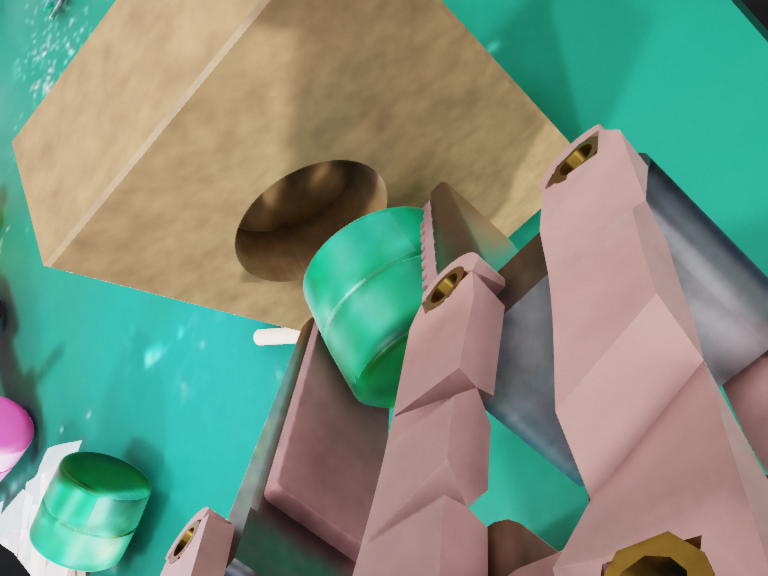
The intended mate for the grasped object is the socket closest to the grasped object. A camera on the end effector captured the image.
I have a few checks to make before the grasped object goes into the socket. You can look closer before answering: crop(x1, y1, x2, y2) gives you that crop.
crop(120, 100, 500, 480)
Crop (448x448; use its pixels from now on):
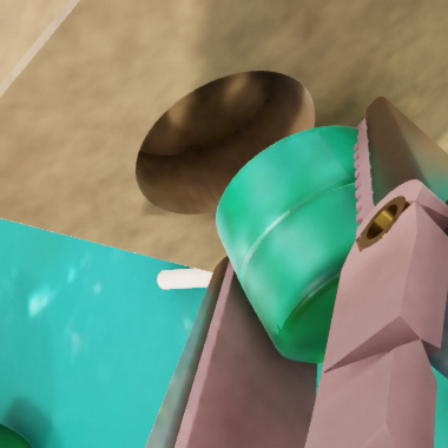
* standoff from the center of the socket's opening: 10.5 mm
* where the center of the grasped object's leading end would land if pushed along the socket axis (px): (272, 147)
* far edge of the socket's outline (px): (258, 194)
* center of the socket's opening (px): (228, 147)
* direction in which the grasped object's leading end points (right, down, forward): [-0.43, -0.74, 0.52]
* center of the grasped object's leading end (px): (297, 188)
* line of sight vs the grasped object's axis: 56°
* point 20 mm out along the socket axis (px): (277, 233)

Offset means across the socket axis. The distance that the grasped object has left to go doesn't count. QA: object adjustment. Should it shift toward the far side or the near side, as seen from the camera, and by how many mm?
Near side, 6.3 mm
